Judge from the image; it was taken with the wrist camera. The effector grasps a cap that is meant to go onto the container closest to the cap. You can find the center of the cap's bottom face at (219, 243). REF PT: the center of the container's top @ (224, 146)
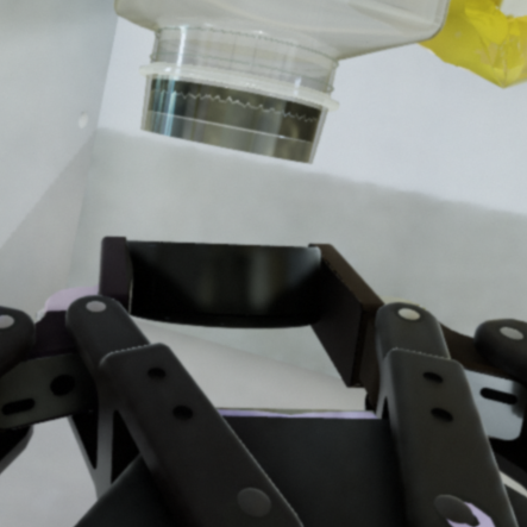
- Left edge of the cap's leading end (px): (123, 240)
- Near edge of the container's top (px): (222, 147)
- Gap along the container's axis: 27.5 mm
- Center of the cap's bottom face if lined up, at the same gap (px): (205, 240)
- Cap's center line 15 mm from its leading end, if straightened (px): (208, 294)
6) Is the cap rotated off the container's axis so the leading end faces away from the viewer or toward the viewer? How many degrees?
Away, 11°
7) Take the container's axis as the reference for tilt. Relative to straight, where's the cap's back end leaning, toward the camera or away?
It's leaning toward the camera.
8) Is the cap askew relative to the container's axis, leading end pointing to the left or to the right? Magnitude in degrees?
Left, 11°
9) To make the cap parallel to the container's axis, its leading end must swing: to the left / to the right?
Right
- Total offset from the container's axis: 4.0 mm
